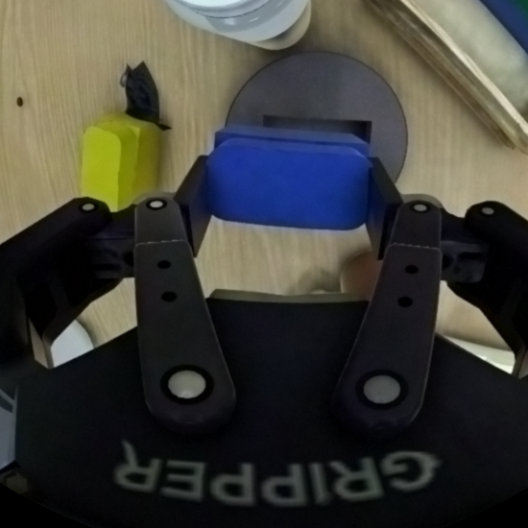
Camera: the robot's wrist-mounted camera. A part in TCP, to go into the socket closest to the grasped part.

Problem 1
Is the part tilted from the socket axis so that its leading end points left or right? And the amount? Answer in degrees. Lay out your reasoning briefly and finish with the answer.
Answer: Leading end at (288, 159)
50 mm back along its center line: (289, 184)
If it were straight, that would be at (280, 195)
The difference has a component of 8.9 px right
At about 2.73 px/mm, that's 8.9 / 2.73 = 3.3 mm
Its tail end leans asin(3.3 / 50) = 4° that way, so its leading end points left
=> left, 4 degrees

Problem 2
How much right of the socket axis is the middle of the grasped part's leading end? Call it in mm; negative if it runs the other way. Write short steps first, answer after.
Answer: Leading end at (288, 159), socket at (315, 145)
Gap along the axis ≈ 31.1 mm
Pushed straight in, it lands at (292, 145)
Its miss has a component of 23.8 px left
Scale that way ≈ 1.7 px/mm
Offset = 23.8 / 1.7 = 14.0 mm
=> -14.0

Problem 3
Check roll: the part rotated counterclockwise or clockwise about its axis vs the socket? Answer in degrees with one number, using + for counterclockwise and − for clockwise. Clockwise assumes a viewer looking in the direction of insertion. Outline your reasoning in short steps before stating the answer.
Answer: Across its leading end, its midline runs from (227, 153) to (350, 163)
Matched to the socket, that would run from (227, 154) to (350, 162)
So it's rolled about 1° clockwise
=> -1

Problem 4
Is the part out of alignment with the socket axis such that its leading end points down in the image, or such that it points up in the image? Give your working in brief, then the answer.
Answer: Leading end at (288, 159)
50 mm back along its center line: (289, 184)
If it were straight, that would be at (280, 195)
The difference has a component of 10.9 px up in the image
At about 2.49 px/mm, that's 10.9 / 2.49 = 4.4 mm
Its tail end leans asin(4.4 / 50) = 5° that way, so its leading end points down in the image
=> down
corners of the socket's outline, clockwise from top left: (263, 114), (372, 121), (366, 173), (260, 167)
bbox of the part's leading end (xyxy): [225, 123, 353, 192]
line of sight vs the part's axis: 11 degrees
